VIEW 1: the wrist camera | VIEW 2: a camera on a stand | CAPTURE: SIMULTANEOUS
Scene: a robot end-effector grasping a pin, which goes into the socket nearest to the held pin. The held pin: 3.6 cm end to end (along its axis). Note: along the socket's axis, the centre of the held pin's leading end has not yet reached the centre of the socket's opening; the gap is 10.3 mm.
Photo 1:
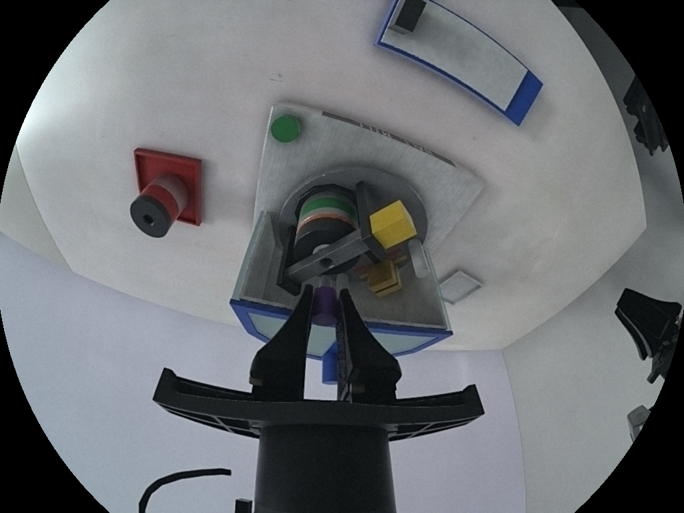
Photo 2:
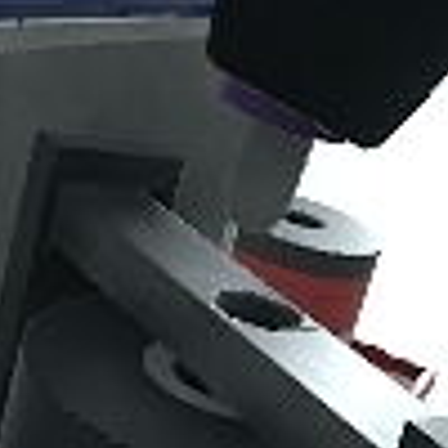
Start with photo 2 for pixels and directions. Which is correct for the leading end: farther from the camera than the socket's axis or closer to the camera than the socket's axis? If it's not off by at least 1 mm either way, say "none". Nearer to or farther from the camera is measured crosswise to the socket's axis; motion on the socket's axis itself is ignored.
none
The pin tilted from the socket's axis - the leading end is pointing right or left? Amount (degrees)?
Left, 3.4°
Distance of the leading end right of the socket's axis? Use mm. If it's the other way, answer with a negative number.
-4
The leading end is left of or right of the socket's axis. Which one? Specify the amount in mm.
Left, 4 mm
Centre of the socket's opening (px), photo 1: (326, 263)
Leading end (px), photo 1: (325, 277)
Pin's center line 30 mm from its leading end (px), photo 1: (324, 312)
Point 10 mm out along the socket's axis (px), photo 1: (326, 273)
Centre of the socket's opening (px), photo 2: (257, 309)
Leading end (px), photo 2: (247, 224)
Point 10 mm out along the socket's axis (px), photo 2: (280, 236)
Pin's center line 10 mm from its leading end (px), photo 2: (274, 148)
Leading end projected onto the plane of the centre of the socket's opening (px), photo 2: (225, 299)
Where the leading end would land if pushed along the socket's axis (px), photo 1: (326, 266)
